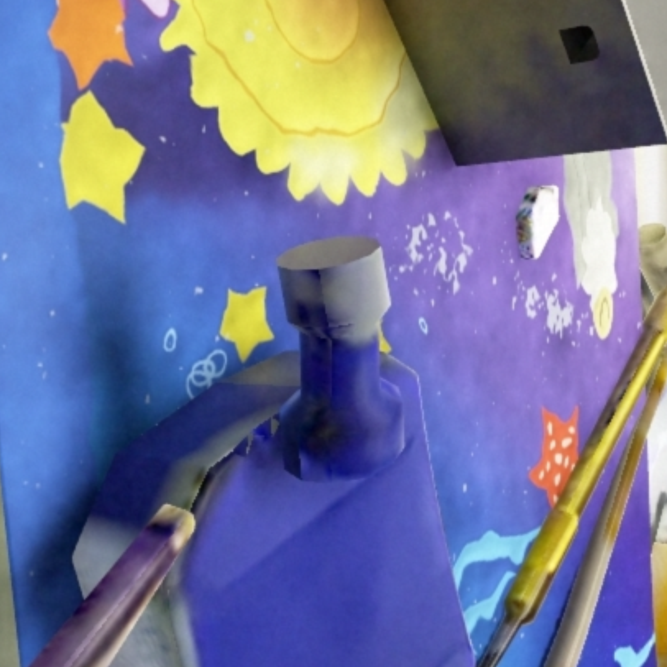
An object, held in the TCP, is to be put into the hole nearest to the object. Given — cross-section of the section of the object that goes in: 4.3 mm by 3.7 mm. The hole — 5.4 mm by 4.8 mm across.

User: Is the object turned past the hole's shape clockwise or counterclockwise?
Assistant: clockwise
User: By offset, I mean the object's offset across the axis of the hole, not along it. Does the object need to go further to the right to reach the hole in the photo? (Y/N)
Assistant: Y
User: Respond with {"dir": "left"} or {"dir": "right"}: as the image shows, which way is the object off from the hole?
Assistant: {"dir": "left"}
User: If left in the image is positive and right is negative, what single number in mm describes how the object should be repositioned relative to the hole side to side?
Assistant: -3.4 mm
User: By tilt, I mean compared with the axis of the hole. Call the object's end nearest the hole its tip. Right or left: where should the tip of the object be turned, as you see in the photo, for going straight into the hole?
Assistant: right
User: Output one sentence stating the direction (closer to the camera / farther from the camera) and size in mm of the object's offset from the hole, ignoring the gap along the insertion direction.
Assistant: The object is 4.9 mm farther from the camera.
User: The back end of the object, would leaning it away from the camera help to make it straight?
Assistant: Yes
